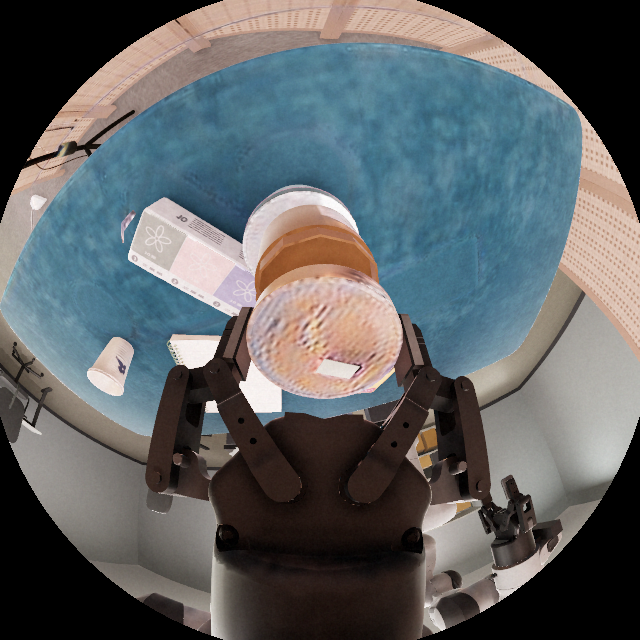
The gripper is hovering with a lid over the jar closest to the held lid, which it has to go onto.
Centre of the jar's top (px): (319, 294)
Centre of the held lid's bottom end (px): (324, 333)
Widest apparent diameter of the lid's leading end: 145 px
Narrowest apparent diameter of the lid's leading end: 118 px
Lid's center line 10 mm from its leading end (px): (324, 345)
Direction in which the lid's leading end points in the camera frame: [0.01, -0.56, 0.83]
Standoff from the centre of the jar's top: 21 mm
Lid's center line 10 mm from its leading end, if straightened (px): (327, 347)
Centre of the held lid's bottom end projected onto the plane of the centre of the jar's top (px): (319, 310)

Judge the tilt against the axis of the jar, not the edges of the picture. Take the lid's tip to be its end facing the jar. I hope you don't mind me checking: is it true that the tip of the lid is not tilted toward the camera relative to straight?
Yes

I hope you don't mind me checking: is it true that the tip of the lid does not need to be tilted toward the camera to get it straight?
No

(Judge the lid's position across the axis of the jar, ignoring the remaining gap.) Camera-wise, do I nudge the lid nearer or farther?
nearer

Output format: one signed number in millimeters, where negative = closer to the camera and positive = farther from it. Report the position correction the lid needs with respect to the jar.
-12

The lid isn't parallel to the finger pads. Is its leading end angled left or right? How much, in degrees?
0°

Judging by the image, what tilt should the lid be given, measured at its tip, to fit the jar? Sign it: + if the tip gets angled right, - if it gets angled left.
-7°

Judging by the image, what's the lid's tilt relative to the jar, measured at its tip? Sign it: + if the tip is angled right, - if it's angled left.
7°
